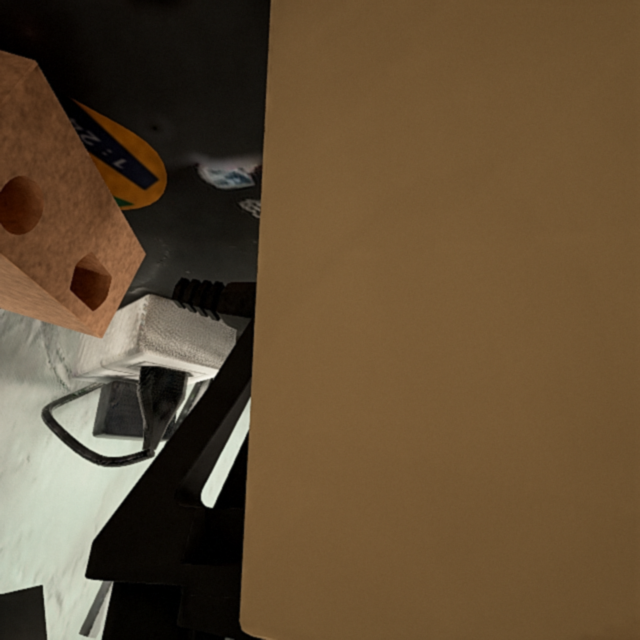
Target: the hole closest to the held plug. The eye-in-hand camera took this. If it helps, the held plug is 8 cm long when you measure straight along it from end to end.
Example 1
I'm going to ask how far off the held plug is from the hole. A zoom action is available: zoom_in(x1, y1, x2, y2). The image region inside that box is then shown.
zoom_in(10, 130, 290, 410)
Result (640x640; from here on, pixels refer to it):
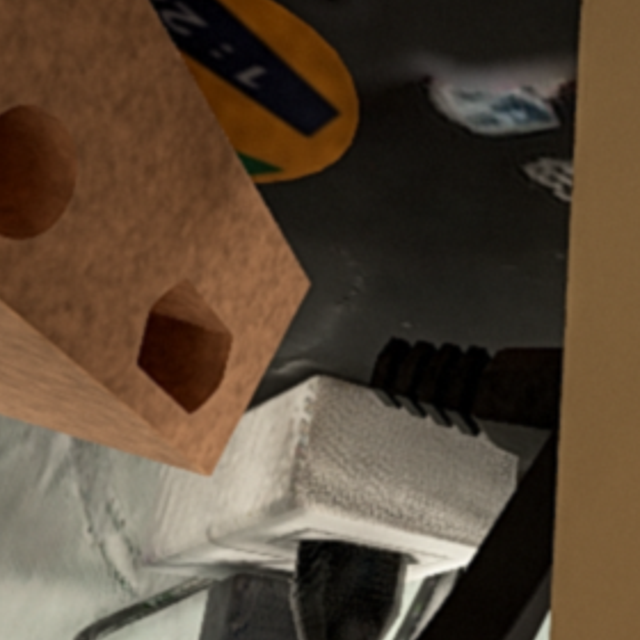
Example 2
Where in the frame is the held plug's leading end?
(389, 371)
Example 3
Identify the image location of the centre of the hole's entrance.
(188, 349)
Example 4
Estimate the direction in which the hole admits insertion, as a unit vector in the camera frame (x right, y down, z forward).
[-0.96, -0.29, 0.01]
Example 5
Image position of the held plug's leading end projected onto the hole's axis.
(370, 404)
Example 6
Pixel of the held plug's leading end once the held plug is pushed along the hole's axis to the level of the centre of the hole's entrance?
(212, 318)
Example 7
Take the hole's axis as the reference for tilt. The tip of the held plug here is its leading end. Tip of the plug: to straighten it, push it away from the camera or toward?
Toward
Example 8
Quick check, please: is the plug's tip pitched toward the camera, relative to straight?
No
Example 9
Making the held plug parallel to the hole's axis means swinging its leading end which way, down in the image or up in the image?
Up
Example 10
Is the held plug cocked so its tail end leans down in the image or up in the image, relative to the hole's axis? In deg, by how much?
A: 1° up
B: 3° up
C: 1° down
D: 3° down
B
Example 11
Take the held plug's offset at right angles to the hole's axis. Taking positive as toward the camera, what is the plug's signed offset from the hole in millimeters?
-3.6 mm
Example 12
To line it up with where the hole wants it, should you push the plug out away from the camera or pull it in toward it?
Pull in
